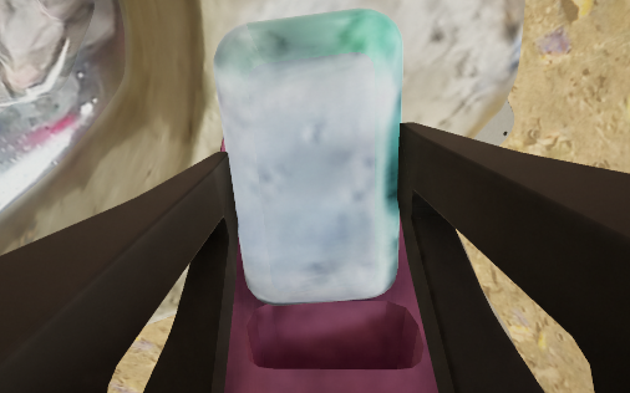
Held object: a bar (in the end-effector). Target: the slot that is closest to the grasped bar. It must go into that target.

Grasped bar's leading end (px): x=321, y=291
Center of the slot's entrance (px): x=330, y=333
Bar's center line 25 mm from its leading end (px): x=314, y=198
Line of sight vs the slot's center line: 33.3°
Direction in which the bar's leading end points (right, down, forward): [0.13, 0.89, 0.43]
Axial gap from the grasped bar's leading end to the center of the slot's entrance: 2.2 mm
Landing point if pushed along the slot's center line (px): x=321, y=297
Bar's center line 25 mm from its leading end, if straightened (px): x=318, y=213
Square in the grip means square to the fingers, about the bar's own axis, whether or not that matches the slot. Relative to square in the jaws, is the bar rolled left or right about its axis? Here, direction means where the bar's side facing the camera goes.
Right
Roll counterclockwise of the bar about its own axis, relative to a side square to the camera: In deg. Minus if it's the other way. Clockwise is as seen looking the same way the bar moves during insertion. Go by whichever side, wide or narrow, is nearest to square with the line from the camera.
+5.0
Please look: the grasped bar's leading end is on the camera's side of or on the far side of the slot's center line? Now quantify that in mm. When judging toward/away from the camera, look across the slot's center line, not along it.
9.6 mm to the far side
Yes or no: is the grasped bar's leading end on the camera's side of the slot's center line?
No
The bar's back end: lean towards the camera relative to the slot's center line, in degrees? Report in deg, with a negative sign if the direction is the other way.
-12.3
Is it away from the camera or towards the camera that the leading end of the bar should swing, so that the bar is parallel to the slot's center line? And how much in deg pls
12.3° away
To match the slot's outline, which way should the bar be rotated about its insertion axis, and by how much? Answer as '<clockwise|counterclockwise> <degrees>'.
clockwise 4.7
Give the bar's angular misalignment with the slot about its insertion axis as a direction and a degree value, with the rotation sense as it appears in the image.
anticlockwise 4.7 deg
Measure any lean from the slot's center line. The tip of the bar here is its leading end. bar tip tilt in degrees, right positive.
1.5
